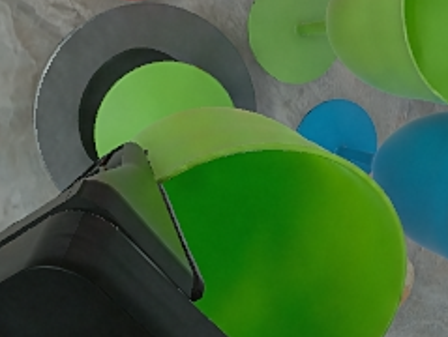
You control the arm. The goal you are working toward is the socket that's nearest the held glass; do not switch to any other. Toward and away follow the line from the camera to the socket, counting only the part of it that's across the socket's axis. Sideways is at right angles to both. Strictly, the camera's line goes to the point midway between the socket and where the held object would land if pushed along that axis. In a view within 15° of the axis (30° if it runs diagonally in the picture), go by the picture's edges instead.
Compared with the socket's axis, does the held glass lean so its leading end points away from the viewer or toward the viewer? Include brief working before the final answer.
Leading end at [167, 132]
50 mm back along its center line: [181, 162]
If it were straight, that would be at [197, 147]
The difference has a component of 7.2 px toward the viewer
At about 2.17 px/mm, that's 7.2 / 2.17 = 3.3 mm
Its back end leans asin(3.3 / 50) = 4° that way, so its leading end points away from the viewer
Final answer: Away
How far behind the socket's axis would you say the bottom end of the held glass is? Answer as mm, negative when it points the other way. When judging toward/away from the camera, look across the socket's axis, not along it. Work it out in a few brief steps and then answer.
Leading end at [167, 132], socket at [150, 118]
Gap along the axis ≈ 22.4 mm
Pushed straight in, it lands at [156, 127]
Its miss has a component of 9.5 px away from the viewer
Scale that way ≈ 1.73 px/mm
Offset = 9.5 / 1.73 = 5.5 mm
Final answer: 5.5
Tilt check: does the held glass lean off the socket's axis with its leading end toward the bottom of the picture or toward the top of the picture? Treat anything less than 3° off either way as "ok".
Up
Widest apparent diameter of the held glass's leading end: 144 px
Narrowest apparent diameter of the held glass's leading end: 137 px
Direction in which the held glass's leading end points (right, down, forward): [-0.18, -0.17, 0.97]
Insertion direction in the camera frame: [-0.31, -0.04, 0.95]
